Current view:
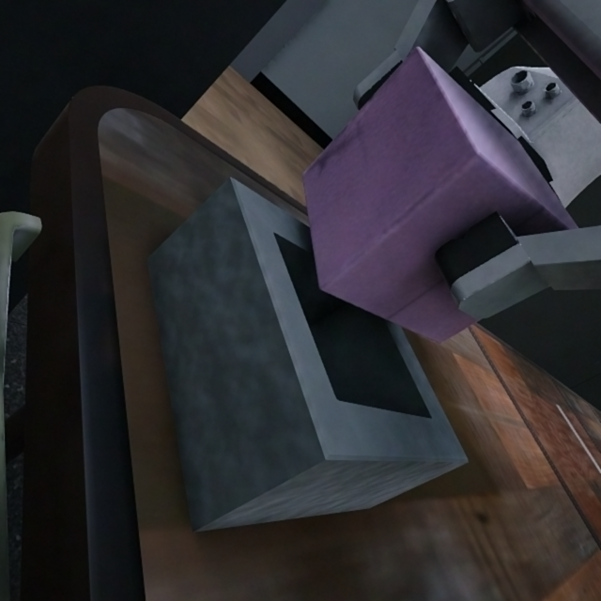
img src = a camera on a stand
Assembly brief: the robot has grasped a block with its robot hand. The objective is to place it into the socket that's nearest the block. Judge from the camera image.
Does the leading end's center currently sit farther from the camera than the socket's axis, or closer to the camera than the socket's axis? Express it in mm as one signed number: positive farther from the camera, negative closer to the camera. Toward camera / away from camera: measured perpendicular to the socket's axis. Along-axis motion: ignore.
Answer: 20.9
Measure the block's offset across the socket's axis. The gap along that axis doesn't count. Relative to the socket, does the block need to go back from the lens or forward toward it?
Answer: Forward toward the lens, 20.9 mm.
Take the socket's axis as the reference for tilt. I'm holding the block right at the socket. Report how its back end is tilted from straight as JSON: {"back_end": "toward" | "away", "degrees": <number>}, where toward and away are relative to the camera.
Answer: {"back_end": "toward", "degrees": 12}
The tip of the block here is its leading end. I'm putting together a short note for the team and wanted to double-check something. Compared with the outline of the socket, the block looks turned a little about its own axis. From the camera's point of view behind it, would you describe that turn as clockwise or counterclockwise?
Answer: Clockwise
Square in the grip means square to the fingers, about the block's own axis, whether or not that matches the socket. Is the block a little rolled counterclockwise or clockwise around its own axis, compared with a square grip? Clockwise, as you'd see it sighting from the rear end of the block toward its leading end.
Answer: clockwise
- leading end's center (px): [369, 258]
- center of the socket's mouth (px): [355, 329]
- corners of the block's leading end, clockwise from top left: [300, 174], [404, 236], [440, 345], [317, 290]
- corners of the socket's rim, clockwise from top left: [272, 231], [367, 286], [432, 418], [336, 400]
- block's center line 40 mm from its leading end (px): [473, 169]
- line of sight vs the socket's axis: 70°
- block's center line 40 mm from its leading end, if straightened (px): [481, 175]
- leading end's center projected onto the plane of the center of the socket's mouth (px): [345, 276]
